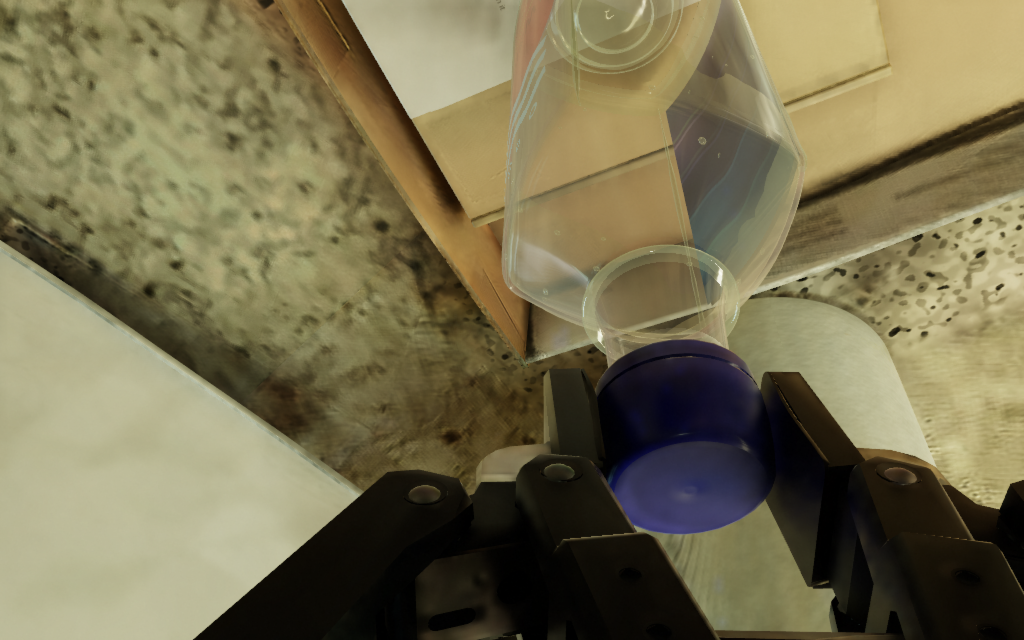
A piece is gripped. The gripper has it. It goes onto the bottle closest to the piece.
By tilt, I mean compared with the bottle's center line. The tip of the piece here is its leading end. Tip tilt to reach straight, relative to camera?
2° away from the camera.
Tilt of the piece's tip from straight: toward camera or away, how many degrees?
Toward, 2°
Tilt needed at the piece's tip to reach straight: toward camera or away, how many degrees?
Away, 2°
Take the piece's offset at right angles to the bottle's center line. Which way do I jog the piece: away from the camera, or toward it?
toward
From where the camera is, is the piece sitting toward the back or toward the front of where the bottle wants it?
back
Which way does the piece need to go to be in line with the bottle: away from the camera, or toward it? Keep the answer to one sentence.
It needs to go toward the camera.
